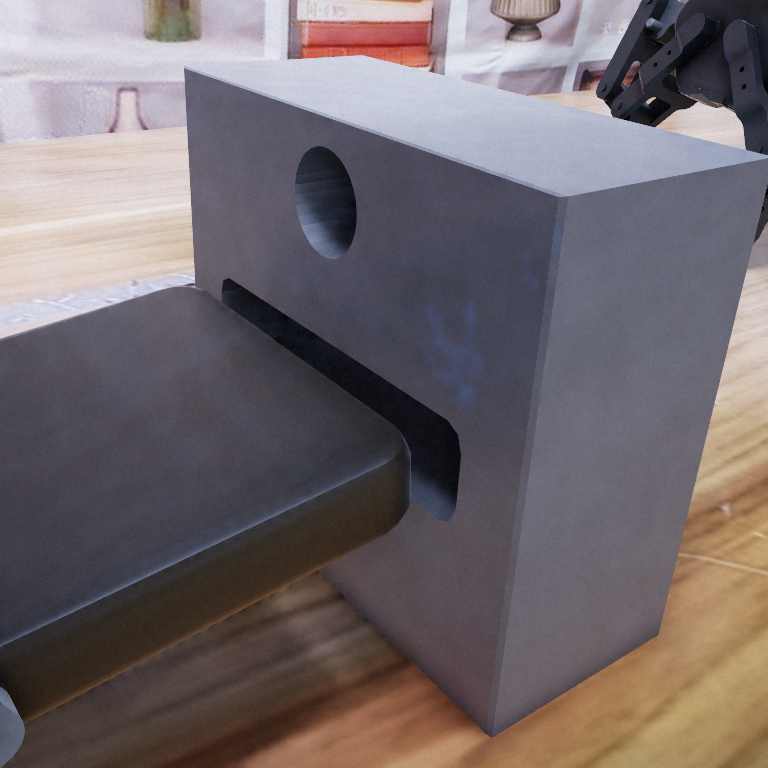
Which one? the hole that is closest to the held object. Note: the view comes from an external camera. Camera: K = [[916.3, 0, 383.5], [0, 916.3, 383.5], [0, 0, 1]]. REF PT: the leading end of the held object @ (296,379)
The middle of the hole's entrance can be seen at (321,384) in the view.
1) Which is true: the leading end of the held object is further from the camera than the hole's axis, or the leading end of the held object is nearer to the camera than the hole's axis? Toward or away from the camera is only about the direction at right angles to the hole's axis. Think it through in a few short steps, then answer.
Leading end at (296,379), hole at (321,384)
Gap along the axis ≈ 10.0 mm
Pushed straight in, it lands at (338,368)
Its miss has a component of 20.7 px nearer to the camera
Scale that way ≈ 2.41 px/mm
Offset = 20.7 / 2.41 = 8.6 mm
Final answer: Nearer

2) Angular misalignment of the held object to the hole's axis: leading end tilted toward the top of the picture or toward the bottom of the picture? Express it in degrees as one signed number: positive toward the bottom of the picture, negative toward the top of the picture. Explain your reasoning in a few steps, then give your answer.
Leading end at (296,379)
50 mm back along its center line: (50,476)
If it were straight, that would be at (45,451)
The difference has a component of 25.8 px toward the bottom of the picture
At about 5.87 px/mm, that's 25.8 / 5.87 = 4.4 mm
Its rear end leans asin(4.4 / 50) = 5° that way, so its leading end points toward the top of the picture
Final answer: -5

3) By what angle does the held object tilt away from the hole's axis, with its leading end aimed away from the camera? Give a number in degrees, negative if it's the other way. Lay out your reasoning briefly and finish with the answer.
If it were straight, the held object would be seen about 62° from end-on
It's seen about 64° from end-on
Its rear end leans 64 - 62 = 2° further from the camera, so its leading end points nearer to the camera
Final answer: -2

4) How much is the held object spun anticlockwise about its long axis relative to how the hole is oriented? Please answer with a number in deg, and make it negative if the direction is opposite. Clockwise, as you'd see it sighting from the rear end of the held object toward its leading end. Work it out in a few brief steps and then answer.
Across its leading end, its midline runs from (294,347) to (299,411)
Matched to the hole, that would run from (293,347) to (299,411)
So it's rolled about 1° clockwise
Final answer: -1

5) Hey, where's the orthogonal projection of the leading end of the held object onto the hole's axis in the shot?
(281,396)
